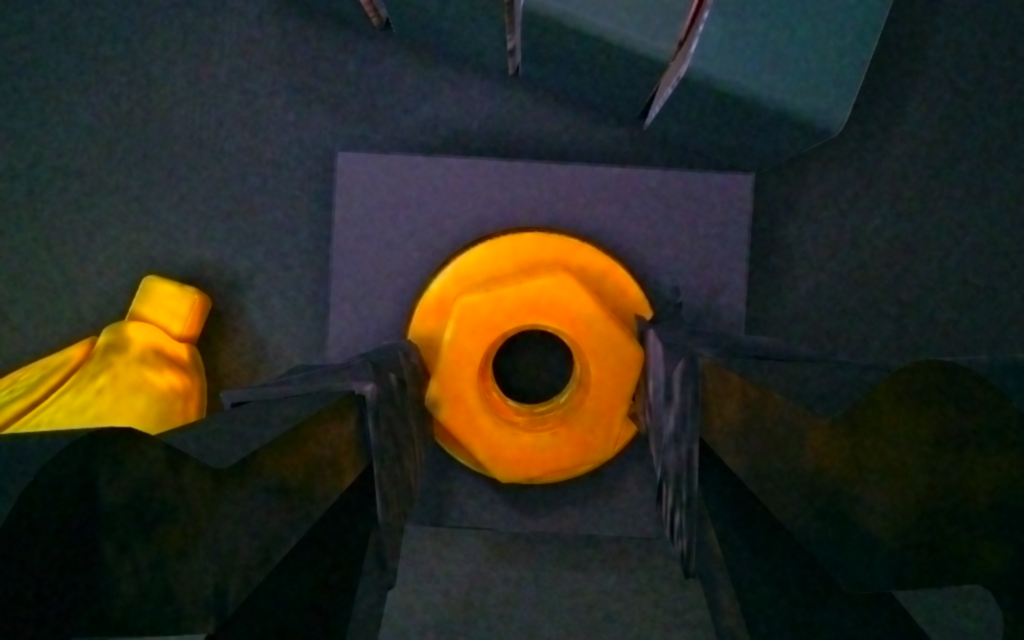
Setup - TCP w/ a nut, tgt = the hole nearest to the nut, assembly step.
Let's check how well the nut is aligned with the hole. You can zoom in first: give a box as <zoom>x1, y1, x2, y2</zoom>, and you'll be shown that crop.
<zoom>250, 130, 740, 620</zoom>
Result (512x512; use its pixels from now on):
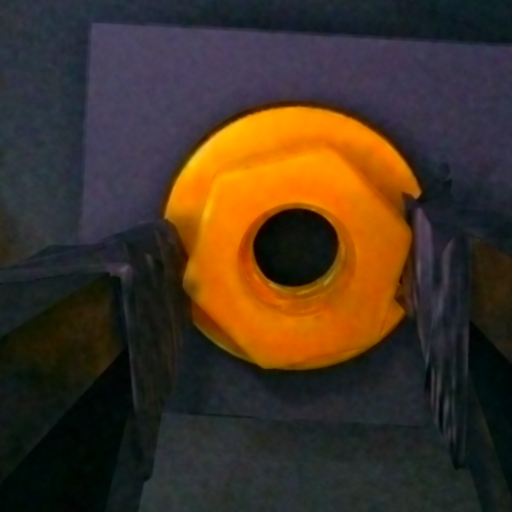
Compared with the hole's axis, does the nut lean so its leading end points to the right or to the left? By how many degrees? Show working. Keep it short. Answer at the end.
Leading end at [295, 239]
10 mm back along its center line: [296, 256]
If it were straight, that would be at [297, 246]
The difference has a component of 0.2 px to the left
At about 8.5 px/mm, that's 0.2 / 8.5 = 0.0 mm
Its tail end leans asin(0.0 / 10) = 0° that way
So: 0°
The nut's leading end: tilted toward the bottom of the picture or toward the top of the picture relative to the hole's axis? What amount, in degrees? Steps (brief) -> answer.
Leading end at [295, 239]
10 mm back along its center line: [296, 256]
If it were straight, that would be at [297, 246]
The difference has a component of 10.2 px toward the bottom of the picture
At about 8.47 px/mm, that's 10.2 / 8.47 = 1.2 mm
Its tail end leans asin(1.2 / 10) = 7° that way, so its leading end points toward the top of the picture
So: up, 7°
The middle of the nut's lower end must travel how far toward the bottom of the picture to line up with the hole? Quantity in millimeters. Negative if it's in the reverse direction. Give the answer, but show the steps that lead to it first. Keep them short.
Leading end at [295, 239], hole at [294, 234]
Gap along the axis ≈ 5.1 mm
Pushed straight in, it lands at [294, 236]
Its miss has a component of 1.8 px toward the bottom of the picture
Scale that way ≈ 7.39 px/mm
Offset = 1.8 / 7.39 = 0.2 mm
So: -0.2
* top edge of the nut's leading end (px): [295, 105]
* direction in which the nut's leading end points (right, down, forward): [0.01, -0.15, 0.99]
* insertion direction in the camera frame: [0.01, -0.03, 1.00]
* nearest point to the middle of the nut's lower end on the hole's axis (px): [294, 237]
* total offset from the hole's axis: 0.3 mm
